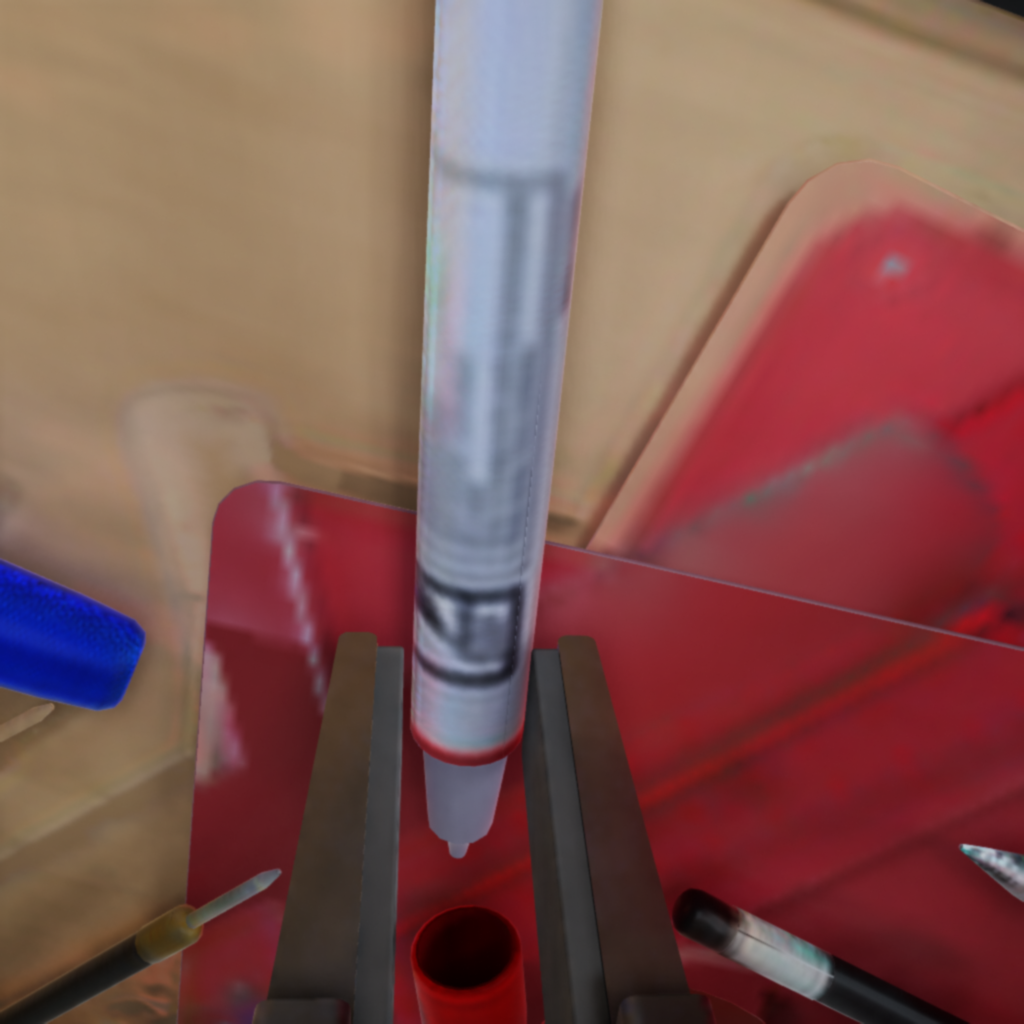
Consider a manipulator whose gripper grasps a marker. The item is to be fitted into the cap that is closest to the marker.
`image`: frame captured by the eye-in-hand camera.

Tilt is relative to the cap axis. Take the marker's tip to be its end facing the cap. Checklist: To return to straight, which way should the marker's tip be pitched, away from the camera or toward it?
The tip should be pitched 6° toward the camera.
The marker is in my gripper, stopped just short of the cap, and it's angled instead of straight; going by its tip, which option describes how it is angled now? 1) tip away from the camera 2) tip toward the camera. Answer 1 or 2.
1
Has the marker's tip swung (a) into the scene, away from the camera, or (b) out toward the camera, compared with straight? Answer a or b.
a
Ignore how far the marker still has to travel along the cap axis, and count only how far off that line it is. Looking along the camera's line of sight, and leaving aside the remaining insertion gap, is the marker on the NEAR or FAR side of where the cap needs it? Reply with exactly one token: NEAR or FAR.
FAR
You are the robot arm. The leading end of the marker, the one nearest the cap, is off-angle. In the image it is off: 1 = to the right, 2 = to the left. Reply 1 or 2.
2
